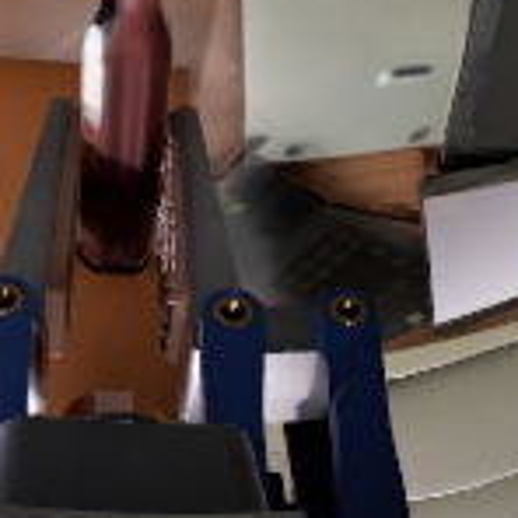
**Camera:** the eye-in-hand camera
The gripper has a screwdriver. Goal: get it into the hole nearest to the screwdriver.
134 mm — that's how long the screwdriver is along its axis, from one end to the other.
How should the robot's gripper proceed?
Tilt the screwdriver's rear end 5° nearer to the camera, pivoting on its leading end. Shift the screwdriver 4.1 mm further from the camera. Then guide it straight in.

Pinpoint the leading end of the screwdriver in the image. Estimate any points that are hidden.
(116, 241)

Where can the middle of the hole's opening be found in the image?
(118, 240)

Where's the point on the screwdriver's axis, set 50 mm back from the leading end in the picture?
(127, 73)

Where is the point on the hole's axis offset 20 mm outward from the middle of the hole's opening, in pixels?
(120, 187)

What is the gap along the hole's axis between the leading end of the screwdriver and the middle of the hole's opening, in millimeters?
4.6 mm

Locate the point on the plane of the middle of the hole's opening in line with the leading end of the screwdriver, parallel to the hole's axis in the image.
(116, 252)
